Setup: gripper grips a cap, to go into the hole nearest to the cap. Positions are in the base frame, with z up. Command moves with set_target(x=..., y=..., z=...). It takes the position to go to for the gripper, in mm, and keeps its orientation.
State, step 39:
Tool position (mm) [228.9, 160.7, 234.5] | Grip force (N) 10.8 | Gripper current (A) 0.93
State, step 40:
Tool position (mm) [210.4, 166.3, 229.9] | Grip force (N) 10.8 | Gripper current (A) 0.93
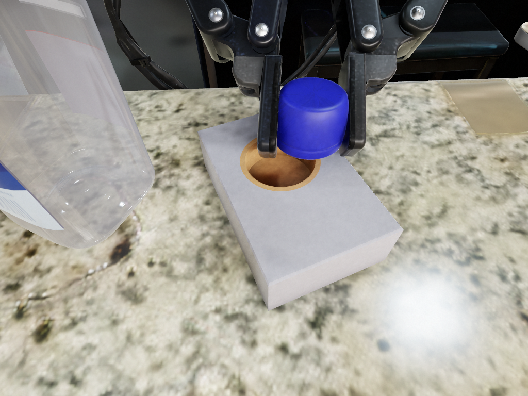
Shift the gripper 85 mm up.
set_target(x=210.4, y=166.3, z=314.9)
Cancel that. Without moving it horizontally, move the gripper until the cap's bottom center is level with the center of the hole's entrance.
set_target(x=210.4, y=166.3, z=219.5)
